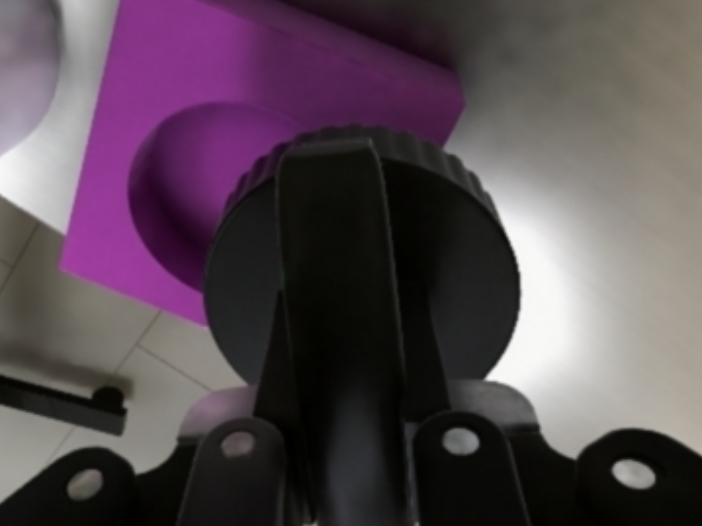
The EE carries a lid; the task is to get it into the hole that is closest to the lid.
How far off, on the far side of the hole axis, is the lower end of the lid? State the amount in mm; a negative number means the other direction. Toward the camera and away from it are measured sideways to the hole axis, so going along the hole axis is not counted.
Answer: -18.1
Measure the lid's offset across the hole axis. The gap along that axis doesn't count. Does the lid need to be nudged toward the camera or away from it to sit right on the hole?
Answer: Away from it
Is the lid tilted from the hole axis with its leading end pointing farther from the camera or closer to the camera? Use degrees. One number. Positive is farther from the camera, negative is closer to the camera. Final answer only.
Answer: 4
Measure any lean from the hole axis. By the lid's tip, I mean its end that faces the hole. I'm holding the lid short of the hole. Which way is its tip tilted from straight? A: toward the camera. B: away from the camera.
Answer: B
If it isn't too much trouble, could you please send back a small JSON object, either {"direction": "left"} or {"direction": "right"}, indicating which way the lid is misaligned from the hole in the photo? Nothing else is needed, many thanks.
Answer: {"direction": "right"}
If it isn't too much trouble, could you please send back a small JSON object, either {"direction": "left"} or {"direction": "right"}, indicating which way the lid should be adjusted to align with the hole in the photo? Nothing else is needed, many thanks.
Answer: {"direction": "left"}
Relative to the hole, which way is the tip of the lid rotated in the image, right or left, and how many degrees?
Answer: Left, 3 degrees
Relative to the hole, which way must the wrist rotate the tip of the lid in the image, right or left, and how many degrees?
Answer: Right, 3 degrees
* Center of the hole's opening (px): [237, 209]
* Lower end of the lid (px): [356, 257]
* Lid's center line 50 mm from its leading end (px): [357, 396]
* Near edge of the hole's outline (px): [265, 105]
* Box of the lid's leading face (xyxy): [217, 123, 502, 371]
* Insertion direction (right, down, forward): [0.16, -0.43, 0.89]
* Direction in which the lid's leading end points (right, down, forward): [0.09, -0.38, 0.92]
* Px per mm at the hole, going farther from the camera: 2.8
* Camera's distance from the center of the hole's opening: 19.9 cm
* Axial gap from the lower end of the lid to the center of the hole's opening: 35.1 mm
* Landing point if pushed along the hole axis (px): [364, 194]
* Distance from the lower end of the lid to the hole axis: 39.2 mm
